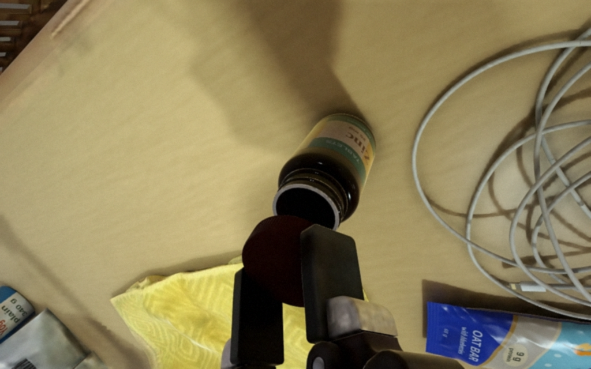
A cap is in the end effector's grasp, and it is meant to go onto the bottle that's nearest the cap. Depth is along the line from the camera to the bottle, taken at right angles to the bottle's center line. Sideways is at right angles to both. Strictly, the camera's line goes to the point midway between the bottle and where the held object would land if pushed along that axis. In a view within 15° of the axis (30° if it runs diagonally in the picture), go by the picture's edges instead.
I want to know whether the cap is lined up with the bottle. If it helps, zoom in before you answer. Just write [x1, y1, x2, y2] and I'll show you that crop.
[250, 160, 450, 360]
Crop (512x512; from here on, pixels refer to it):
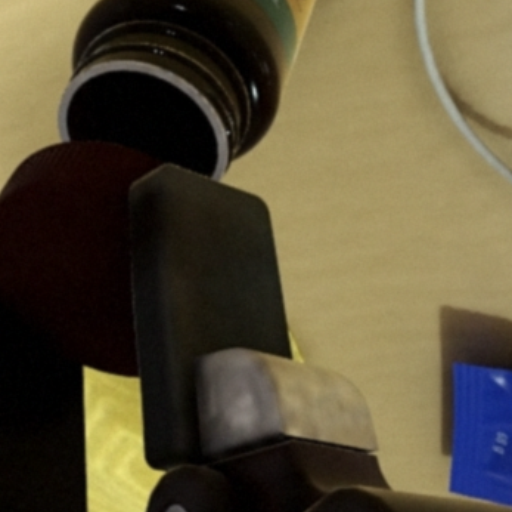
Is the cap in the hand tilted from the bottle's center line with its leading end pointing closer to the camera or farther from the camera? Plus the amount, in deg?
closer, 1°
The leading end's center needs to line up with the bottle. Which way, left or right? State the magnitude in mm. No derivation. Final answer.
left, 5.0 mm
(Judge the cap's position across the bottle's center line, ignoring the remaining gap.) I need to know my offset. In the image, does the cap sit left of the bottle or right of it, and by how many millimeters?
Right of it, 5.0 mm
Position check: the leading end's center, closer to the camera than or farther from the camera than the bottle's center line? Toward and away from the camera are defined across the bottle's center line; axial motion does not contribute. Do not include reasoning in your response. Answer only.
closer
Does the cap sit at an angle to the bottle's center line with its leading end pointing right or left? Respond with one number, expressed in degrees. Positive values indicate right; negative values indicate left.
0
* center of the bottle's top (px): (139, 139)
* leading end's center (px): (117, 241)
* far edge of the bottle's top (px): (110, 197)
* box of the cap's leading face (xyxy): [4, 140, 240, 332]
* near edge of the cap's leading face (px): (161, 160)
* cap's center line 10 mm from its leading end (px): (95, 286)
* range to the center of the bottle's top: 16.6 cm
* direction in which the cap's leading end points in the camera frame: [0.35, -0.52, 0.78]
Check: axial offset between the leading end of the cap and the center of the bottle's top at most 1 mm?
no
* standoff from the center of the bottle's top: 29.8 mm
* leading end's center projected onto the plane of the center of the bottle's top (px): (170, 136)
